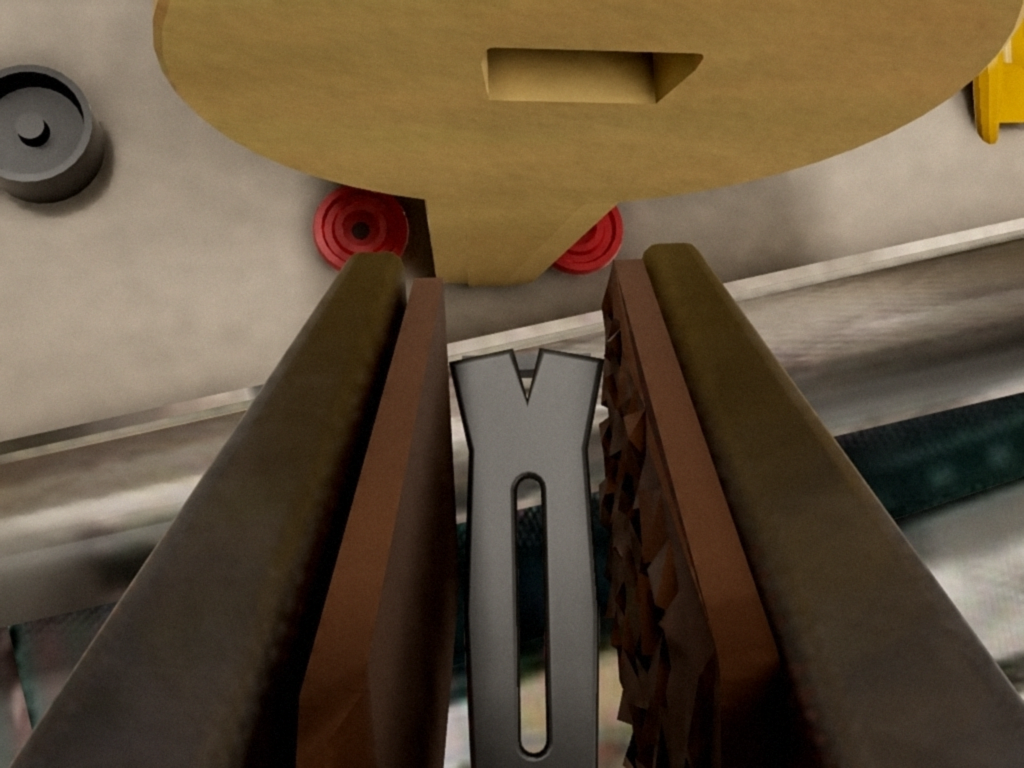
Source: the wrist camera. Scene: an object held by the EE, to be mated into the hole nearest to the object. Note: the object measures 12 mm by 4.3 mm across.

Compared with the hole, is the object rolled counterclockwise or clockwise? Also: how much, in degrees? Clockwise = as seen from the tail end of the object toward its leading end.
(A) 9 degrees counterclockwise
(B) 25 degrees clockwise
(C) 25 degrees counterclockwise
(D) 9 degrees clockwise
A
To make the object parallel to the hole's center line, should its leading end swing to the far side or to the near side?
near side
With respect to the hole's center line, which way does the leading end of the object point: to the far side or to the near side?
far side
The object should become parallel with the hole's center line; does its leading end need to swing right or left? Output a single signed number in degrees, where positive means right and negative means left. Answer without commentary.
-1
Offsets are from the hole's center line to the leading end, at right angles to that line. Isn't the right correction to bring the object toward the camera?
No
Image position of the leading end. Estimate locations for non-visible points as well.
[526, 353]
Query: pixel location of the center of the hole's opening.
[584, 77]
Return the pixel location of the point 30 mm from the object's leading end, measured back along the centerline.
[534, 753]
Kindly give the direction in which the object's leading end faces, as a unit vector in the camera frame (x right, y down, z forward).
[-0.02, -0.97, 0.22]
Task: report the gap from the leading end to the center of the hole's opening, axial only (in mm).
24 mm
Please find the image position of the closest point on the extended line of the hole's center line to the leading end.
[598, 356]
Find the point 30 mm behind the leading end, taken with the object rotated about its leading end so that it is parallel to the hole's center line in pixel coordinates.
[542, 750]
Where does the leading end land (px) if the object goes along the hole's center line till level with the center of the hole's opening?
[515, 67]
